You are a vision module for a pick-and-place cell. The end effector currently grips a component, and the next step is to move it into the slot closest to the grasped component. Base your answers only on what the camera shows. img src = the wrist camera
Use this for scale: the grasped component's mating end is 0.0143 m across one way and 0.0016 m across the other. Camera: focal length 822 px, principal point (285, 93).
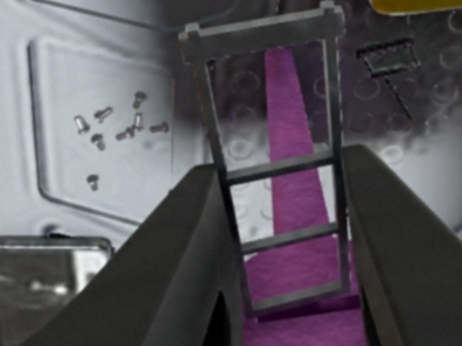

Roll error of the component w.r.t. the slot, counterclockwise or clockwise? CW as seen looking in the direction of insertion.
Counterclockwise
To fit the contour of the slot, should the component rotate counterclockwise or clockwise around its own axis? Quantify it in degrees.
Clockwise, 5.1°
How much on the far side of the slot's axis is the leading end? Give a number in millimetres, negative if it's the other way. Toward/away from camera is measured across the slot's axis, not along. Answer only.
-0.2
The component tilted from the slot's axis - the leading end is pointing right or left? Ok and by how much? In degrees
Left, 0.9°
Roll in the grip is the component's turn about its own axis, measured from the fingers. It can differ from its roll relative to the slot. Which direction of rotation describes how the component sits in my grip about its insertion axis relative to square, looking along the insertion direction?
Counterclockwise
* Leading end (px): (298, 305)
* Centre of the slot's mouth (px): (312, 308)
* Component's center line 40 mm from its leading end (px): (260, 35)
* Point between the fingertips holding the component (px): (286, 196)
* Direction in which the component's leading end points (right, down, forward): [0.11, 0.83, 0.55]
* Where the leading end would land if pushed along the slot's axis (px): (299, 311)
